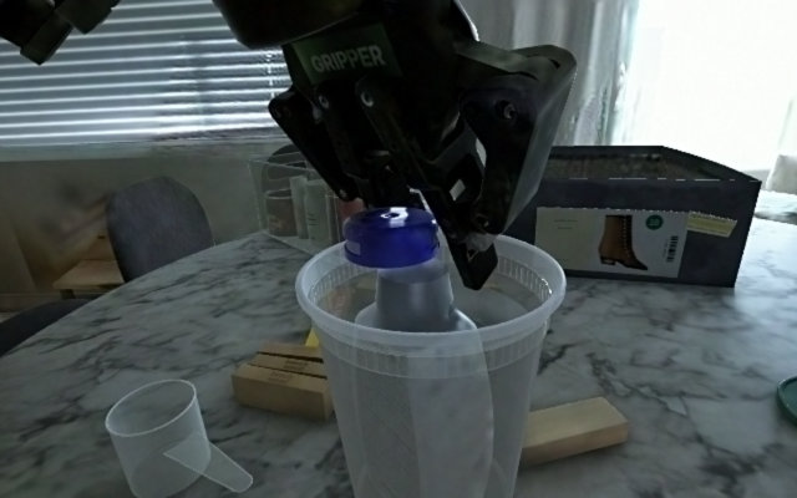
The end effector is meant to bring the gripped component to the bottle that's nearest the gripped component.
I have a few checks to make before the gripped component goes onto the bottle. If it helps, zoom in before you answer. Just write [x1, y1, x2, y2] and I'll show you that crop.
[310, 160, 510, 360]
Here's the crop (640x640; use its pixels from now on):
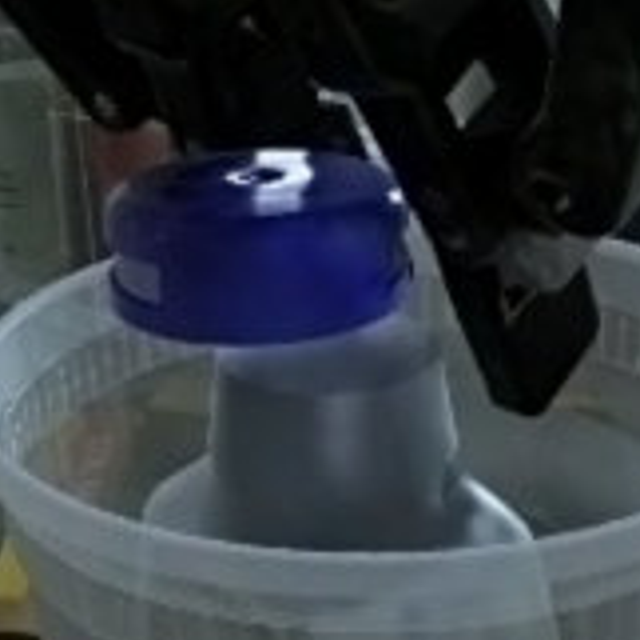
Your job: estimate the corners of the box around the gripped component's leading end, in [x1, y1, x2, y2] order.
[110, 245, 410, 348]
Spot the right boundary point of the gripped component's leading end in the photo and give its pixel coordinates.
(409, 284)
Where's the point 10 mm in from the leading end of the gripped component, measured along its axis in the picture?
(256, 219)
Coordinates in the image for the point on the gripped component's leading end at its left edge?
(111, 297)
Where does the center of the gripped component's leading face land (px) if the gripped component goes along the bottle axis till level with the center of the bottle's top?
(263, 343)
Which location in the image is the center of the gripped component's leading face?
(260, 290)
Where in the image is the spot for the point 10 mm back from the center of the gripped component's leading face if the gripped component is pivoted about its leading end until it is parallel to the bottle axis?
(256, 219)
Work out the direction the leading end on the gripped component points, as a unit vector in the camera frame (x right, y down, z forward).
[0.04, 0.94, 0.33]
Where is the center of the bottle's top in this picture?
(327, 346)
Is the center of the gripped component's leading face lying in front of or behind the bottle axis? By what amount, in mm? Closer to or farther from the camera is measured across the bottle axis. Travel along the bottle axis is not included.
Behind, 1.8 mm
